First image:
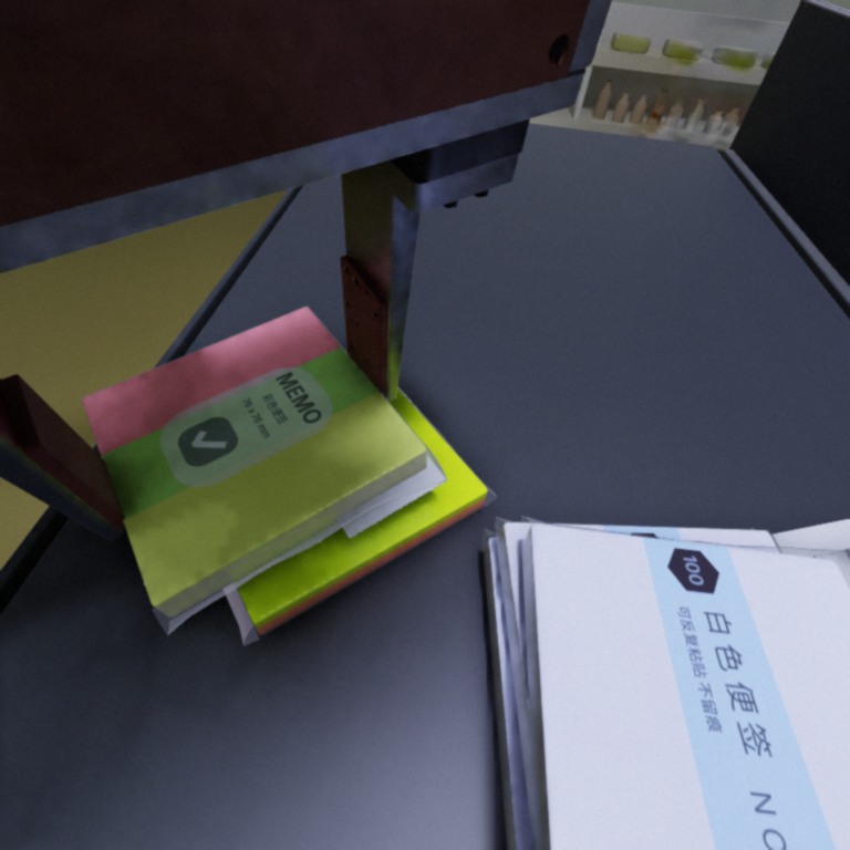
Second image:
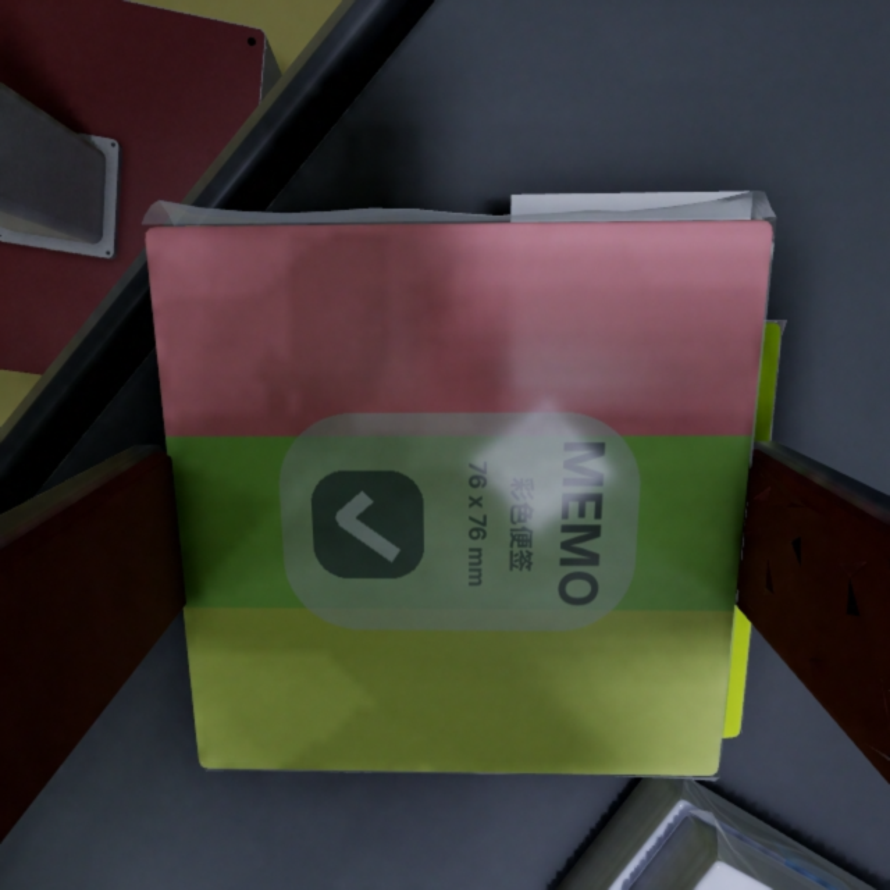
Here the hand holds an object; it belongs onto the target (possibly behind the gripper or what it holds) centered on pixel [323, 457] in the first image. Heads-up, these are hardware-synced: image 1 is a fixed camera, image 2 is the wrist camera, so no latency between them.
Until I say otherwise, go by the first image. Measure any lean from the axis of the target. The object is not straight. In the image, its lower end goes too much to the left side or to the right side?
right

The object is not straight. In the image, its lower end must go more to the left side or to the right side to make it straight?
left

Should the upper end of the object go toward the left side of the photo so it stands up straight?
No

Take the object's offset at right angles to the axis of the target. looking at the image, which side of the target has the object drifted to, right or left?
left

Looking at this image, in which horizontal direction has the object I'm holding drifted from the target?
To the left.

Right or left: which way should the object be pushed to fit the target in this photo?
It should be pushed to the right.

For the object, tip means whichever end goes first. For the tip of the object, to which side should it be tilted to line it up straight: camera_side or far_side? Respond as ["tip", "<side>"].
["tip", "camera_side"]
